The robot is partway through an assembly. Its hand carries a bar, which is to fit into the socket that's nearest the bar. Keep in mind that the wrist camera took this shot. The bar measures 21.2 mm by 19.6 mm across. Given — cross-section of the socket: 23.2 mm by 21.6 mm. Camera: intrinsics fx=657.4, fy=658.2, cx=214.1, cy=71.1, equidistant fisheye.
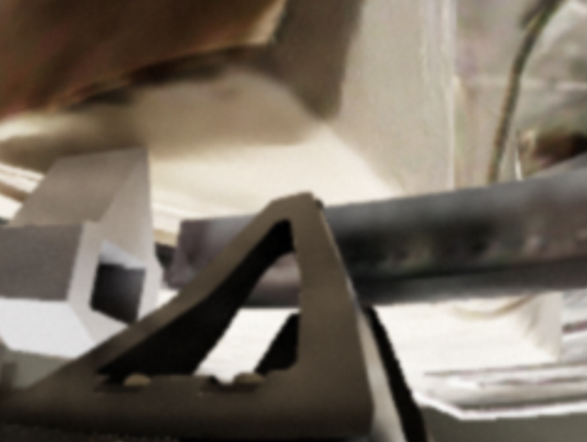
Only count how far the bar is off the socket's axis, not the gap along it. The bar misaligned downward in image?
No
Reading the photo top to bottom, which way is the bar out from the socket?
Toward the top
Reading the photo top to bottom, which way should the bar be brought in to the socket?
Toward the bottom
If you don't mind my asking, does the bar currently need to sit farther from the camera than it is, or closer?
farther
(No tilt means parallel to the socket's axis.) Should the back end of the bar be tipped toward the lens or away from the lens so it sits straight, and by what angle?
Away from the lens, 4.2°
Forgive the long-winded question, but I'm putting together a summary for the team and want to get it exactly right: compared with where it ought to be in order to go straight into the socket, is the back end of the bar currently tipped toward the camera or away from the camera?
Toward
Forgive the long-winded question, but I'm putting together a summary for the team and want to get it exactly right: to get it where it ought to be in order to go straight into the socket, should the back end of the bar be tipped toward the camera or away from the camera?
Away
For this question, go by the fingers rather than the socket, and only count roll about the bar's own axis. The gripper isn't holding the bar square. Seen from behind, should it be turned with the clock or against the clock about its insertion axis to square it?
It should be turned with the clock.
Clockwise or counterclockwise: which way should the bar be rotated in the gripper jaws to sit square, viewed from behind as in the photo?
Clockwise
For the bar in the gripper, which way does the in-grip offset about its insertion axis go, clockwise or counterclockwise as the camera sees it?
counterclockwise
